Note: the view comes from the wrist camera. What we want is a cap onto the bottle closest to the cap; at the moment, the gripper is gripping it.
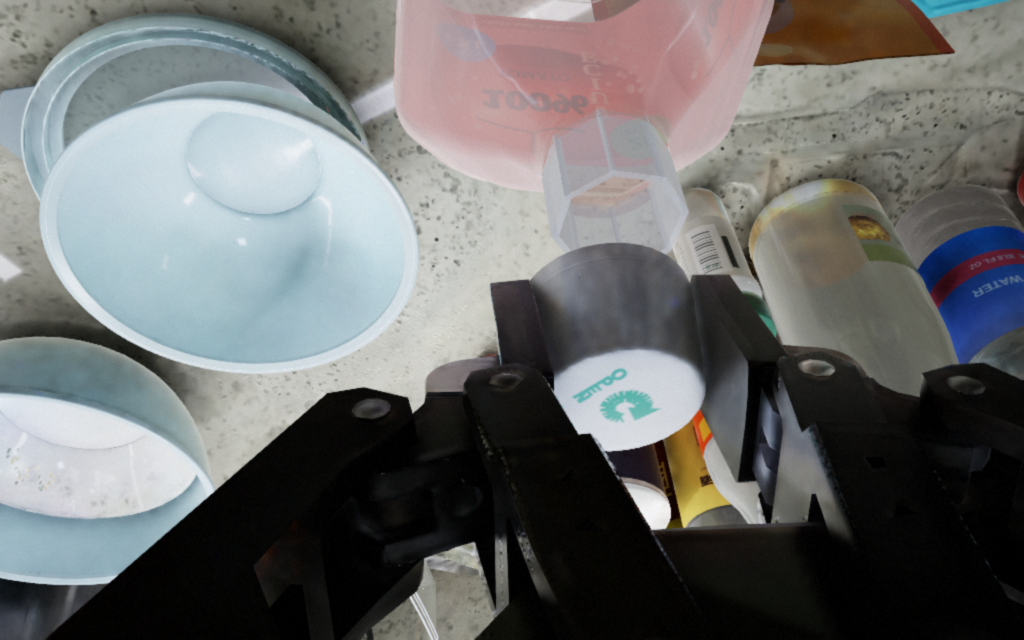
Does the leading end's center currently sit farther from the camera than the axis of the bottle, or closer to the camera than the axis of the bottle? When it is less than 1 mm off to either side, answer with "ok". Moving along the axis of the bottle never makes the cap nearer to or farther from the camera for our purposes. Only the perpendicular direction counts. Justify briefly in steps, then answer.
Leading end at [604, 305], bottle at [619, 224]
Gap along the axis ≈ 17.2 mm
Pushed straight on, it lands at [591, 245]
Its miss has a component of 13.9 px farther from the camera
Scale that way ≈ 3.7 px/mm
Offset = 13.9 / 3.7 = 3.8 mm
So: farther
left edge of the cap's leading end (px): [519, 323]
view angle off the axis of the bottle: 42°
